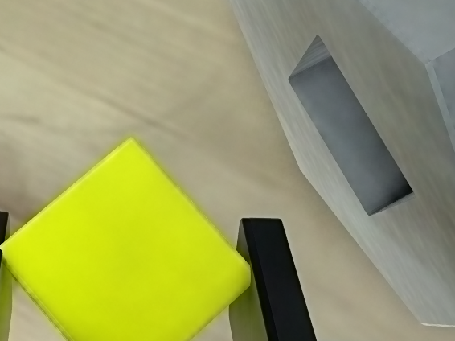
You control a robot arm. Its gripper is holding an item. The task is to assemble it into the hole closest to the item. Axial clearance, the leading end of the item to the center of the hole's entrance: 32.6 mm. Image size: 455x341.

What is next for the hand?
Tilt the item's tail end 12° up in the image and 6° away from the camera, pivoting on its leading end. Twist it 2° clockwise, as seen from its tail end. Move the item 2 mm away from the camera. Then slide it straight in.
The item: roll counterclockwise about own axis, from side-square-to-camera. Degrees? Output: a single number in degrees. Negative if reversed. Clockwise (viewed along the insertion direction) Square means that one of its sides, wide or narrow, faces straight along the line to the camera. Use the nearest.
4
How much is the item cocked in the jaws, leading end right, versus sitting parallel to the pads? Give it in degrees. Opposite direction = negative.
48
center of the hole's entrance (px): (345, 132)
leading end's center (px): (185, 220)
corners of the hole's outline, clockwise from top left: (317, 33), (417, 197), (368, 216), (287, 79)
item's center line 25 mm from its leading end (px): (75, 316)
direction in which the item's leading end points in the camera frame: [0.75, -0.63, 0.19]
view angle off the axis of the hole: 73°
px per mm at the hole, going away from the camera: 1.7
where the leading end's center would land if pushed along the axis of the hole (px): (348, 131)
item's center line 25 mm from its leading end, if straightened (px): (57, 289)
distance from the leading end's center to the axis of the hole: 2 mm
